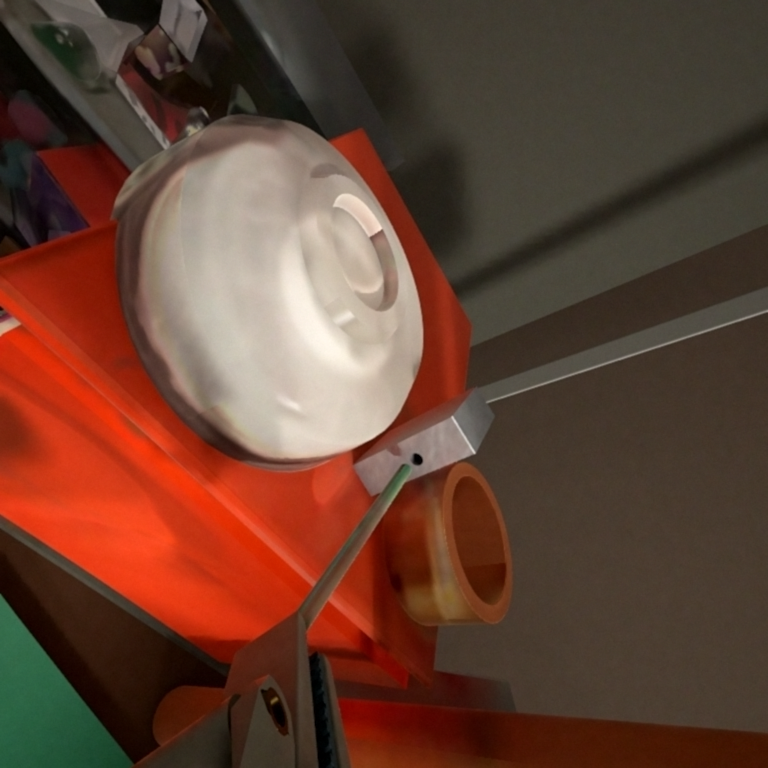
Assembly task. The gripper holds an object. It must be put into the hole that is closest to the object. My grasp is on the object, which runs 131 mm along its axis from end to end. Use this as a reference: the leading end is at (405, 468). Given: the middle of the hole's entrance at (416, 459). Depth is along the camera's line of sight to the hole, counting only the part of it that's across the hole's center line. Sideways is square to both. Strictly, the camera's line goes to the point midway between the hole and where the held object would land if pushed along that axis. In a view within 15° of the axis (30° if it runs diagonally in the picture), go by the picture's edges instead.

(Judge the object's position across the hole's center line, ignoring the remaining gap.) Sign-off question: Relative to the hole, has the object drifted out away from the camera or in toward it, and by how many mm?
Out away from the camera, 4.2 mm
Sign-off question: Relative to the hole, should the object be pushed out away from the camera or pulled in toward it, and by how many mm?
In toward the camera, 4.2 mm
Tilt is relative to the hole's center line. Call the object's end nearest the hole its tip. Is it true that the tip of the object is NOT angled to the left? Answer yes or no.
no
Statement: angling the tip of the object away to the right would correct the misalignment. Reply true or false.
true
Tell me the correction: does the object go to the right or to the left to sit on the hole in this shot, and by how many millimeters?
To the right, 1.3 millimeters
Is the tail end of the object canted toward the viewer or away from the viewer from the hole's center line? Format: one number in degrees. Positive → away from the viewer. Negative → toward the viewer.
1
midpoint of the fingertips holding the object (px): (283, 666)
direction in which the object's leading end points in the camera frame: [0.40, -0.33, 0.85]
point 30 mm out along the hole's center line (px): (394, 486)
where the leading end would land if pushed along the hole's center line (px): (410, 462)
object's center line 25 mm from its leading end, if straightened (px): (386, 492)
